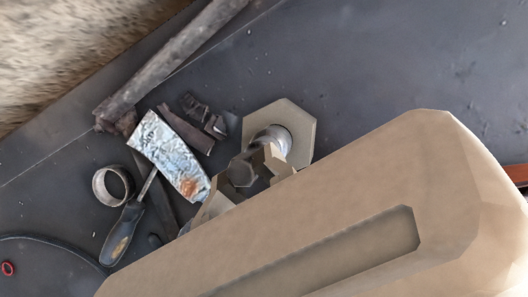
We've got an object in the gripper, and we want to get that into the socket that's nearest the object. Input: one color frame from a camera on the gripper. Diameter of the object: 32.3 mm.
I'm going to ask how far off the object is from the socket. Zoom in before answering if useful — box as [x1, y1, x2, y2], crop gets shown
[210, 90, 310, 190]
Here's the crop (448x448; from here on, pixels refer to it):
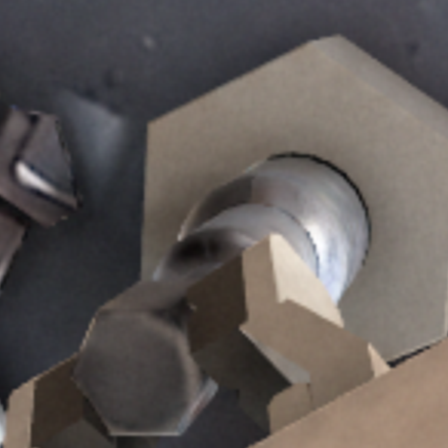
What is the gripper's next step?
It's lined up and straight, so slide it straight in.
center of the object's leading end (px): (293, 232)
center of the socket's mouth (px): (294, 229)
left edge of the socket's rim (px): (220, 226)
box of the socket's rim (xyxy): [220, 152, 371, 305]
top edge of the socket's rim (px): (295, 152)
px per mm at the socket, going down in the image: 4.6
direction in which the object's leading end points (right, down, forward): [0.22, -0.19, 0.96]
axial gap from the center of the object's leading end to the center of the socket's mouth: 3 mm
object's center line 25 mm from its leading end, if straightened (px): (267, 255)
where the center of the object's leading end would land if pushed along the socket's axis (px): (296, 230)
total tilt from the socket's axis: 1 deg
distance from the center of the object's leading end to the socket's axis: 0 mm
